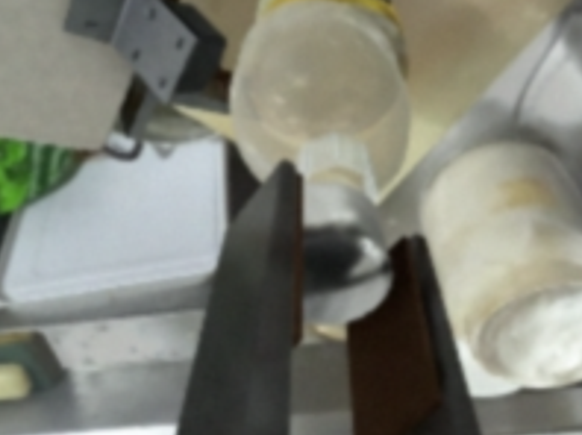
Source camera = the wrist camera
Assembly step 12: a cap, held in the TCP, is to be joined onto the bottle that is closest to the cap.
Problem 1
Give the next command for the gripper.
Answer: Shift the cap 4.2 mm right and 5.2 mm farther from the camera. Then guide it straight on.

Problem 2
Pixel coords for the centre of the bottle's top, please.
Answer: [336, 197]

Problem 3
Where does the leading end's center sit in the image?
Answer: [322, 230]

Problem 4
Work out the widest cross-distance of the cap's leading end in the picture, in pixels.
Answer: 119 px

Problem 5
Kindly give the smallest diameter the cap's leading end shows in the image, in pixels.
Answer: 92 px

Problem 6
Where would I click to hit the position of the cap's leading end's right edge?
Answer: [382, 225]

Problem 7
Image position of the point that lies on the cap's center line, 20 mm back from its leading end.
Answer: [326, 286]

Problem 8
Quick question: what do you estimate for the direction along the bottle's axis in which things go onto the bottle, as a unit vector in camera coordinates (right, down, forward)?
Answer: [0.01, -0.62, 0.78]

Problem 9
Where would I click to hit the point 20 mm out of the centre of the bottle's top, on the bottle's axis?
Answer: [339, 243]

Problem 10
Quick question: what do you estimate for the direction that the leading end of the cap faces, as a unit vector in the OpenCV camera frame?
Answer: [-0.01, -0.62, 0.79]

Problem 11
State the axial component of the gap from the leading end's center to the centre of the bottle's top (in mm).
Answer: 20.6 mm

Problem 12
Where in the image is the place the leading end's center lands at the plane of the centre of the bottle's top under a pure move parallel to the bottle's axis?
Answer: [320, 183]

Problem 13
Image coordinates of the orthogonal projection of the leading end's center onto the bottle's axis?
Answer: [339, 245]
